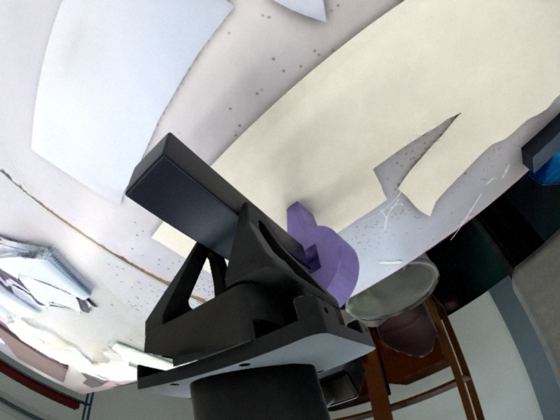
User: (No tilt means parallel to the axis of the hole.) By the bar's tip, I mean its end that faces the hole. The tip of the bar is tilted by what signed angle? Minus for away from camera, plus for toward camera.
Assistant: -13°

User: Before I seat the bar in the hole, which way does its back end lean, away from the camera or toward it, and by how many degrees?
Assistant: Toward the camera, by 13 degrees.

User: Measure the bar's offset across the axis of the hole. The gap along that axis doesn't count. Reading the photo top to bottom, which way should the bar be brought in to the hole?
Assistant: Toward the top

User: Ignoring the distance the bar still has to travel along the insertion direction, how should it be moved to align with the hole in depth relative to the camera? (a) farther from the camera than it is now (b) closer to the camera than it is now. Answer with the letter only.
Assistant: b

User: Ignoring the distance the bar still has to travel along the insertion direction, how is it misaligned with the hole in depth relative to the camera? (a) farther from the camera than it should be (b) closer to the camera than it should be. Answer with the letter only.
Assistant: a

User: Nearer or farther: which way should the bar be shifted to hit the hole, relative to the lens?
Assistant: Nearer
